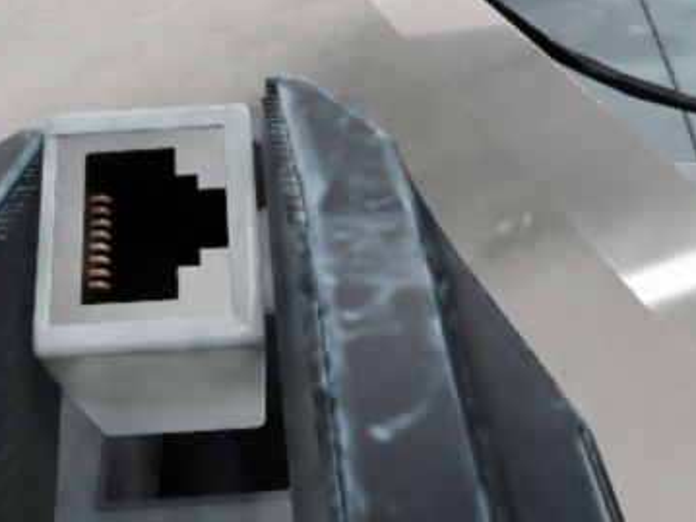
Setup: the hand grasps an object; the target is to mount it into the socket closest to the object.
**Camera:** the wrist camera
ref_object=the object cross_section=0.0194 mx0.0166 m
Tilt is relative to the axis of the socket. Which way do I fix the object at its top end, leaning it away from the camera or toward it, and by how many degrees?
Away from the camera, 27°
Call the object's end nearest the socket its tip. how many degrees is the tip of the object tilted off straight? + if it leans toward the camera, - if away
-27°
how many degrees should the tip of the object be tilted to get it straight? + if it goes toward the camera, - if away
+27°
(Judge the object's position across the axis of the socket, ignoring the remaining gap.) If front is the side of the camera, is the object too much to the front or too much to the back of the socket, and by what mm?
Too much to the back, 3.0 mm.
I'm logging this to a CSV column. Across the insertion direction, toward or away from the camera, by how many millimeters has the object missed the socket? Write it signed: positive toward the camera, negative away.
-3.0
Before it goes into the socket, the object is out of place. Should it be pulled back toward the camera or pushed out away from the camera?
Pulled back
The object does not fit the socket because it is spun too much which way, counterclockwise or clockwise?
counterclockwise
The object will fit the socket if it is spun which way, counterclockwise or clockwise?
clockwise
